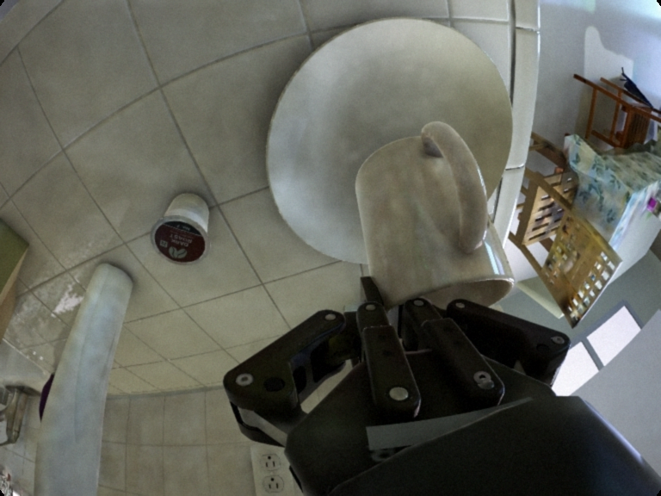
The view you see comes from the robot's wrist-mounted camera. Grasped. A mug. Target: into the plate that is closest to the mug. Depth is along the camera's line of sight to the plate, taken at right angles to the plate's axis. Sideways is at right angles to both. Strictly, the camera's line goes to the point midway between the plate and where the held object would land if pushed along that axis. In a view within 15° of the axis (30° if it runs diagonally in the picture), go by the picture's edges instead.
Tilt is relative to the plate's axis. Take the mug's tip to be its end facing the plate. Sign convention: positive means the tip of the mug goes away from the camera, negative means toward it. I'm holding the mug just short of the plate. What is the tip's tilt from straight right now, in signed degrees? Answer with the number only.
-8
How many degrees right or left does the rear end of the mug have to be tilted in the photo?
17° right.
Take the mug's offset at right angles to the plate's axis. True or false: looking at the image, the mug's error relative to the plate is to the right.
False
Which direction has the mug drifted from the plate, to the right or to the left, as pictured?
It has drifted to the left.
